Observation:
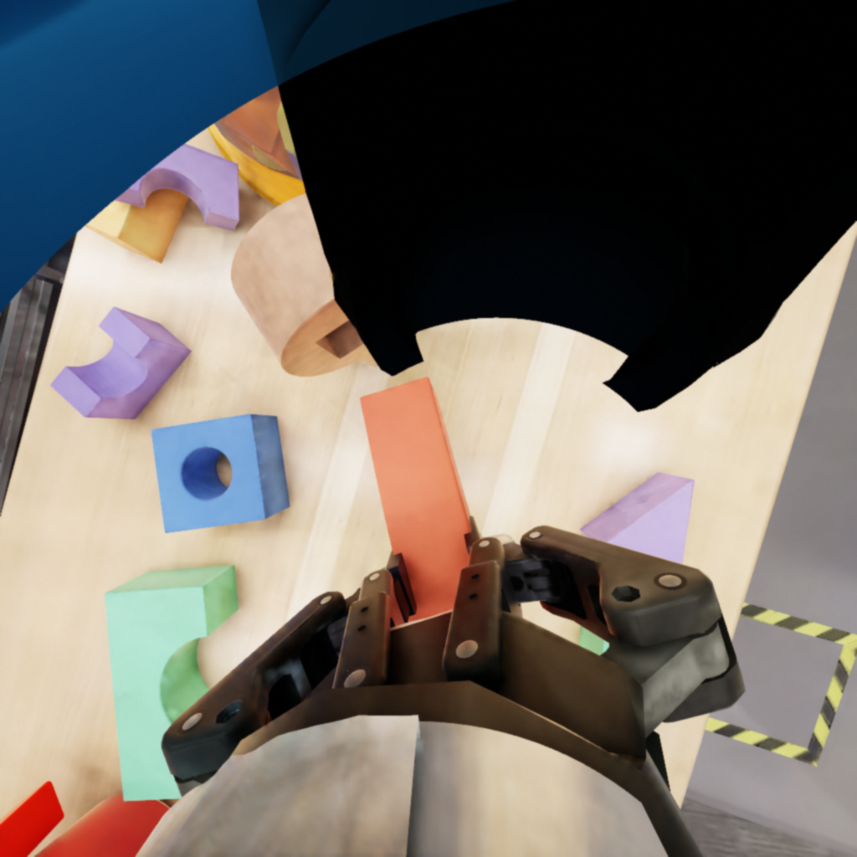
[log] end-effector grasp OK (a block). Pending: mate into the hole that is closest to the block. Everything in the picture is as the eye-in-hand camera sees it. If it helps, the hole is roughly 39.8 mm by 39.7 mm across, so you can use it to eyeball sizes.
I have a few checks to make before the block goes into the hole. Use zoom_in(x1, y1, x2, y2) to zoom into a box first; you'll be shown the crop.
zoom_in(230, 200, 660, 630)
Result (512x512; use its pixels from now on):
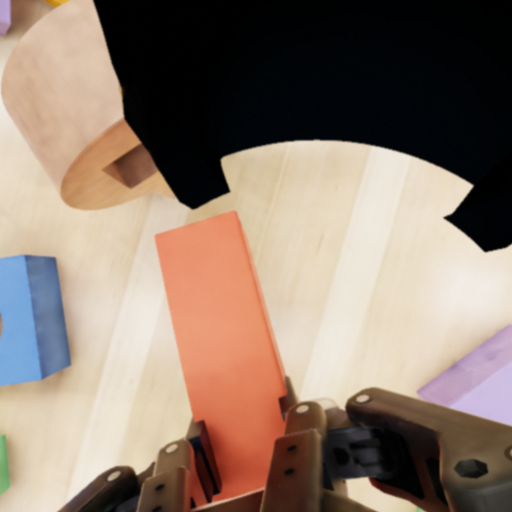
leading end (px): (204,235)
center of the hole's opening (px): (152,157)
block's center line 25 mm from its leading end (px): (217,286)
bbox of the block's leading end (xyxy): [153, 208, 247, 257]
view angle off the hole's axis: 69°
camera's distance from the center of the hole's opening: 19.7 cm
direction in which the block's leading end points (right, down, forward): [-0.25, -0.93, 0.26]
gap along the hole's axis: 43 mm
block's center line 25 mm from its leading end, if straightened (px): (233,281)
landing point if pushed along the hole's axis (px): (154,158)

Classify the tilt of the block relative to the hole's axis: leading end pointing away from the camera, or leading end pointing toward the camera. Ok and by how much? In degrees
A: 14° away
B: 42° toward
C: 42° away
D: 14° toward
A

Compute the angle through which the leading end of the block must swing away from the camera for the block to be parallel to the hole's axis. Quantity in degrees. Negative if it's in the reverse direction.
-14

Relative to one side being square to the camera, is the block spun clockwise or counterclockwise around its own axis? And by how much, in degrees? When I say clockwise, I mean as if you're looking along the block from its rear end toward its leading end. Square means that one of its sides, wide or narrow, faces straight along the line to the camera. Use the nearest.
counterclockwise, 8°

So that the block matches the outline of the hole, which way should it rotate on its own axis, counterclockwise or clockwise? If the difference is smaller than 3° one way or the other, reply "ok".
ok

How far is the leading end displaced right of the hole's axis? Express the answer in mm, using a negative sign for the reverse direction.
1

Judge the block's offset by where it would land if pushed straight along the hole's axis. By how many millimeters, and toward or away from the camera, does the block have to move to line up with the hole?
2 mm toward the camera.

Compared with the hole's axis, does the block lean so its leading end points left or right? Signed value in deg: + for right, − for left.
17

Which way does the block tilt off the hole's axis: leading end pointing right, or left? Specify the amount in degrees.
right, 17°
